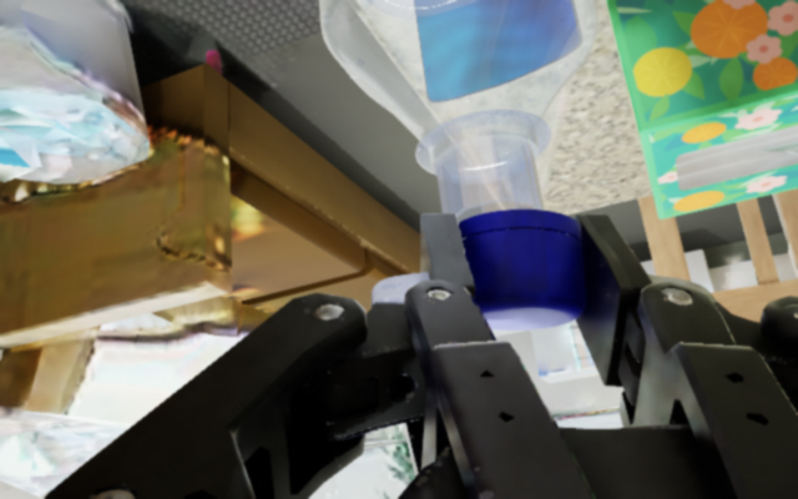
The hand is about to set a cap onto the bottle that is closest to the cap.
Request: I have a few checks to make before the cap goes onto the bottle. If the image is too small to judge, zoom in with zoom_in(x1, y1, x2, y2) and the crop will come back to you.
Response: zoom_in(420, 160, 630, 370)
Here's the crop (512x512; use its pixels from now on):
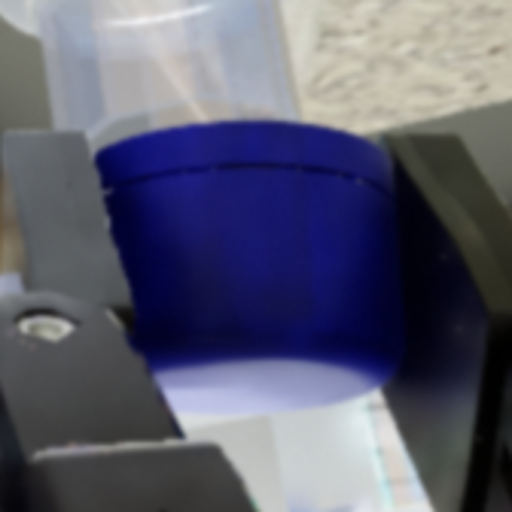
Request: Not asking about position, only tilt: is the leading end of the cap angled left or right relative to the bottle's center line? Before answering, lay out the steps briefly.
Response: Leading end at (231, 174)
20 mm back along its center line: (240, 384)
If it were straight, that would be at (267, 380)
The difference has a component of 27.4 px left
At about 11.33 px/mm, that's 27.4 / 11.33 = 2.4 mm
Its back end leans asin(2.4 / 20) = 7° that way, so its leading end points right
Answer: Right
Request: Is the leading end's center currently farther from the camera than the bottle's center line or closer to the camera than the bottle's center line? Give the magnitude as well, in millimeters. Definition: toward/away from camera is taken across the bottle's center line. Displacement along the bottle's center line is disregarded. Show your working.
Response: Leading end at (231, 174), bottle at (182, 144)
Gap along the axis ≈ 4.6 mm
Pushed straight on, it lands at (223, 129)
Its miss has a component of 8.4 px closer to the camera
Scale that way ≈ 3.85 px/mm
Offset = 8.4 / 3.85 = 2.2 mm
Answer: Closer, 2.2 mm
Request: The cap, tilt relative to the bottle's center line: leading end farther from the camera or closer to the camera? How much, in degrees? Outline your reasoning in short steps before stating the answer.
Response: Leading end at (231, 174)
20 mm back along its center line: (240, 384)
If it were straight, that would be at (267, 380)
The difference has a component of 1.3 px farther from the camera
At about 2.62 px/mm, that's 1.3 / 2.62 = 0.5 mm
Its back end leans asin(0.5 / 20) = 1° that way, so its leading end points closer to the camera
Answer: Closer, 1°
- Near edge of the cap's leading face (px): (223, 120)
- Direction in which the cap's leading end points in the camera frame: [0.01, -0.95, 0.30]
